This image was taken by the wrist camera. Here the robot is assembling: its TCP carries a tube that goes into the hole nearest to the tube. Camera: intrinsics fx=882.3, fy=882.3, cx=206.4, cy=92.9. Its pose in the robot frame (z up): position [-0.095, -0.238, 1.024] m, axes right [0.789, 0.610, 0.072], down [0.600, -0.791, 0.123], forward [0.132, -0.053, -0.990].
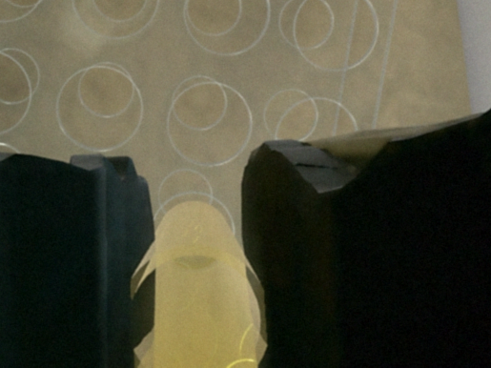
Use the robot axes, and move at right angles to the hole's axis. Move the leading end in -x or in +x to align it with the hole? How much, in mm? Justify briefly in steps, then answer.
Move right ≈ -0.1 mm, along [0.66, 0.75, 0.00]
Move away from the camera ≈ 0.7 mm, along [0.75, -0.66, 0.00]
x: -0.1 × 0.66 + 0.7 × 0.75 = 0.5 mm
Answer: +x, 0.5 mm
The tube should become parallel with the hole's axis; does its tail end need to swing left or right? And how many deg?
Right, 1°
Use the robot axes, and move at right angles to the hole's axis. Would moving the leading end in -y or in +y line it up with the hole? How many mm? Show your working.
Move right ≈ -0.1 mm, along [0.66, 0.75, 0.00]
Move away from the camera ≈ 0.7 mm, along [0.75, -0.66, 0.00]
y: -0.1 × 0.75 + 0.7 × -0.66 = -0.5 mm
Answer: -y, 0.5 mm
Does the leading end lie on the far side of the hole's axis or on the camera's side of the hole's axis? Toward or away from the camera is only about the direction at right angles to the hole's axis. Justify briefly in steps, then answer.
Leading end at (193, 234), hole at (192, 233)
Gap along the axis ≈ 3.0 mm
Pushed straight in, it lands at (192, 229)
Its miss has a component of 4.0 px towards the camera
Scale that way ≈ 5.82 px/mm
Offset = 4.0 / 5.82 = 0.7 mm
Answer: Camera's side
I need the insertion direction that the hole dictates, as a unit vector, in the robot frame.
[0.00, 0.00, -1.00]
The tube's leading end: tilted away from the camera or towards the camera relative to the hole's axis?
Away
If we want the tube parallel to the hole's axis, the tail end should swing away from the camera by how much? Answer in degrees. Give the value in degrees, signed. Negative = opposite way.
11
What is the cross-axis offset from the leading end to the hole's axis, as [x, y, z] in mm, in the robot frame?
[0.5, -0.5, 0.0]
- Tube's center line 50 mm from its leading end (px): (194, 277)
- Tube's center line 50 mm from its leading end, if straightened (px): (220, 365)
